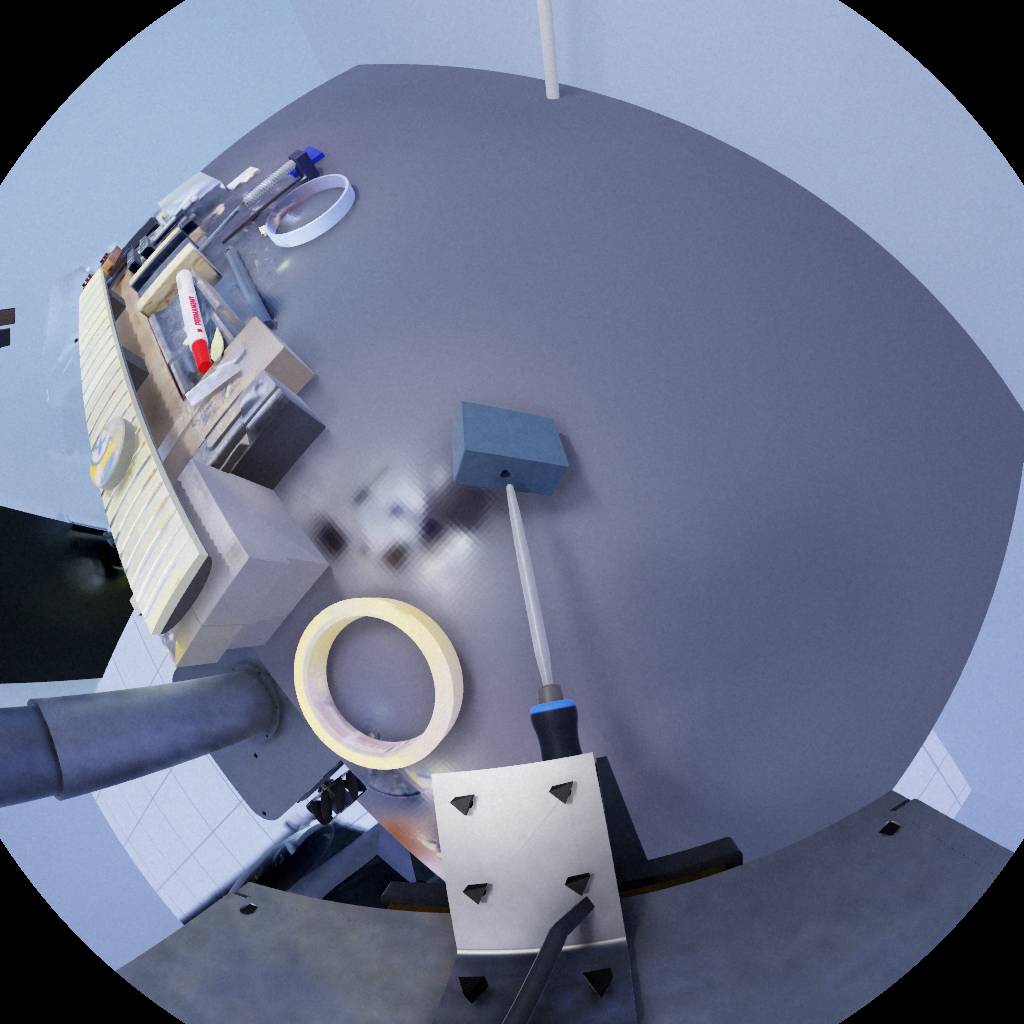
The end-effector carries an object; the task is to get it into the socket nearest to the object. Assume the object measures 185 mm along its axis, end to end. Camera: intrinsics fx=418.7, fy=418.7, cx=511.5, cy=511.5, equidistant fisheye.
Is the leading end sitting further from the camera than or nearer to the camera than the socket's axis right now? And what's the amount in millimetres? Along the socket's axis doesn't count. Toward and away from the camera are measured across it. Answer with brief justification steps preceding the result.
Leading end at (509, 486), socket at (506, 474)
Gap along the axis ≈ 8.8 mm
Pushed straight in, it lands at (506, 473)
Its miss has a component of 0.8 px nearer to the camera
Scale that way ≈ 1.45 px/mm
Offset = 0.8 / 1.45 = 0.6 mm
So: 0.6 mm nearer

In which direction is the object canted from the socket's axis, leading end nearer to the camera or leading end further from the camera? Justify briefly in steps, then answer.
If it were straight, the object would be seen about 46° from end-on
It's seen about 58° from end-on
Its back end leans 58 - 46 = 12° further from the camera, so its leading end points nearer to the camera
So: nearer

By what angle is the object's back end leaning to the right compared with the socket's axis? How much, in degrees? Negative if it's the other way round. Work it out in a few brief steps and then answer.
Leading end at (509, 486)
50 mm back along its center line: (528, 584)
If it were straight, that would be at (524, 575)
The difference has a component of 2.3 px to the right
At about 2.43 px/mm, that's 2.3 / 2.43 = 0.9 mm
Its back end leans asin(0.9 / 50) = 1° that way, so its leading end points to the left
So: 1

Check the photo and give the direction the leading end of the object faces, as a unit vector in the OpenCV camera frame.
[-0.17, -0.86, 0.48]

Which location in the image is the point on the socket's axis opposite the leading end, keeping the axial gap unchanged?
(508, 487)

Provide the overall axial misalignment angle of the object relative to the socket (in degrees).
11
